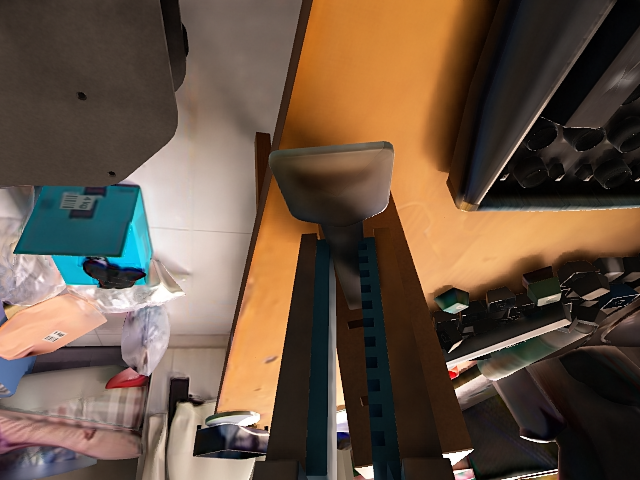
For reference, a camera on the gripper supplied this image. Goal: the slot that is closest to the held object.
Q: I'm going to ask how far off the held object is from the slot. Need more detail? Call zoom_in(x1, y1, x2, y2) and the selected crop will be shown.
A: zoom_in(300, 250, 420, 370)
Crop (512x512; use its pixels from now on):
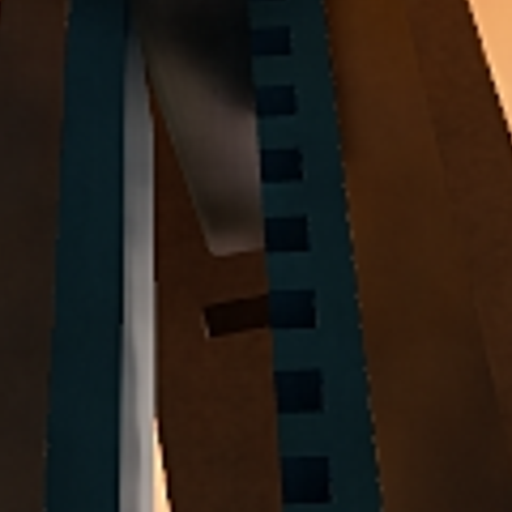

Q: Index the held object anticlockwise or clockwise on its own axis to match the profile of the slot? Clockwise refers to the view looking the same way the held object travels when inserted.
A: anticlockwise

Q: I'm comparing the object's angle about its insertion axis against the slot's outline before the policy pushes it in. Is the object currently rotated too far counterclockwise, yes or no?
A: No.

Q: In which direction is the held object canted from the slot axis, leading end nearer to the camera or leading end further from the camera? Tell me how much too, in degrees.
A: 3 degrees nearer
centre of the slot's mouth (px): (260, 311)

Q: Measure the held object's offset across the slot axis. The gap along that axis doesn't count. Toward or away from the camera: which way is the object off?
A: Toward the camera
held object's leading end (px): (247, 243)
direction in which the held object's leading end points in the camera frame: [0.16, 0.61, 0.78]
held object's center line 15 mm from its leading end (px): (228, 131)
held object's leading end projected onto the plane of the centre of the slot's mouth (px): (266, 342)
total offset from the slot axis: 3 mm
